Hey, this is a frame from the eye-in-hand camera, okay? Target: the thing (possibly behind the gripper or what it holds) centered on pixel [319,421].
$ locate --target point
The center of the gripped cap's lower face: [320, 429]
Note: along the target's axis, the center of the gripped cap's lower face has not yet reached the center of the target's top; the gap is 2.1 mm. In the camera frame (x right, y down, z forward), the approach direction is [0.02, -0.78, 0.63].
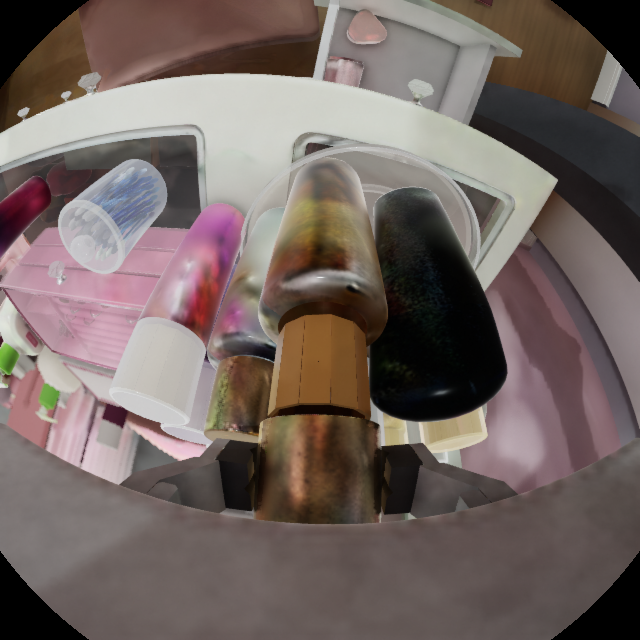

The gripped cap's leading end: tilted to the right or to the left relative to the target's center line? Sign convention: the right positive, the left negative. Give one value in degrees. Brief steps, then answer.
Leading end at [320, 429]
30 mm back along its center line: [317, 517]
If it were straight, that would be at [318, 518]
The difference has a component of 0.7 px to the left
At about 3.29 px/mm, that's 0.7 / 3.29 = 0.2 mm
Its tail end leans asin(0.2 / 30) = 0° that way
Answer: 0
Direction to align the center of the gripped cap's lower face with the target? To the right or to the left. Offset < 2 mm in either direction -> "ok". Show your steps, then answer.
Leading end at [320, 429], target at [319, 421]
Gap along the axis ≈ 2.1 mm
Pushed straight on, it lands at [320, 423]
Its miss has a component of 0.7 px to the right
Scale that way ≈ 3.0 px/mm
Offset = 0.7 / 3.0 = 0.2 mm
Answer: ok
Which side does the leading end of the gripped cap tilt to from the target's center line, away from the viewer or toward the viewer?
toward
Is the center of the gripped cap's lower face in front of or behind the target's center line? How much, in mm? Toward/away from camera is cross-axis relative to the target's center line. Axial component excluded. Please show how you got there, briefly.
Leading end at [320, 429], target at [319, 421]
Gap along the axis ≈ 2.1 mm
Pushed straight on, it lands at [320, 423]
Its miss has a component of 1.3 px away from the viewer
Scale that way ≈ 0.88 px/mm
Offset = 1.3 / 0.88 = 1.5 mm
Answer: 1.5 mm behind
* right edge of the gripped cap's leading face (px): [379, 428]
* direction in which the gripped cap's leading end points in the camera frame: [0.03, -0.82, 0.57]
